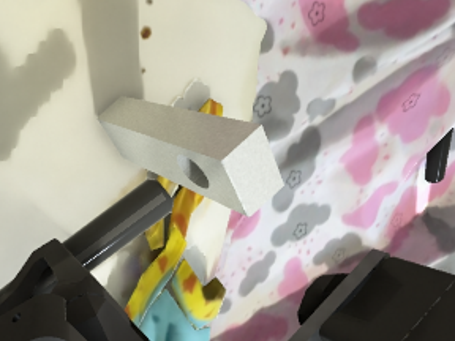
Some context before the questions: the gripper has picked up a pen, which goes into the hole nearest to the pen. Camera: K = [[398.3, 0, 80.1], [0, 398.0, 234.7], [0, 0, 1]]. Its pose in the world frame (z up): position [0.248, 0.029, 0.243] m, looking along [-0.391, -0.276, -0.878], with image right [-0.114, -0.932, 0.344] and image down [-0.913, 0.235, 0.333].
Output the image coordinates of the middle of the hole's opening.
(192, 172)
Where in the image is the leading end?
(164, 191)
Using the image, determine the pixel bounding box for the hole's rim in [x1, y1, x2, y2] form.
[176, 154, 209, 188]
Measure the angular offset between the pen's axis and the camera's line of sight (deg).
83
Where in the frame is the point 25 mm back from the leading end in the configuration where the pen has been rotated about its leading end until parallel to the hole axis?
(124, 227)
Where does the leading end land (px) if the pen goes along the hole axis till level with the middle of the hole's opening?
(190, 168)
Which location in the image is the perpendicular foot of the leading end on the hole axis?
(167, 195)
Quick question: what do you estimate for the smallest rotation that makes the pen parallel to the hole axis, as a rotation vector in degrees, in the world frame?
[8, 5, 0]
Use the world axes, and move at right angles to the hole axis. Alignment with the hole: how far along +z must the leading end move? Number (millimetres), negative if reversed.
0
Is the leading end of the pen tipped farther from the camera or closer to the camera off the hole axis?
closer
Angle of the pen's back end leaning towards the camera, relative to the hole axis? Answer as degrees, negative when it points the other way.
-8
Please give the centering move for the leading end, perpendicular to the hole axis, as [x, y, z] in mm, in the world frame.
[-2.0, -1.2, 0.2]
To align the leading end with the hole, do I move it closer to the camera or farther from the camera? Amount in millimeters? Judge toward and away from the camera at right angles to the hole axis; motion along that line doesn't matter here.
1 mm farther
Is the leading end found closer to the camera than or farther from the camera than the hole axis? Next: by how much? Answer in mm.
1 mm closer
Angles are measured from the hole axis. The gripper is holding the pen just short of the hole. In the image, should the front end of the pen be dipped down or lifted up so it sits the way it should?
up
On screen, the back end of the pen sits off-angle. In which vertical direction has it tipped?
Up
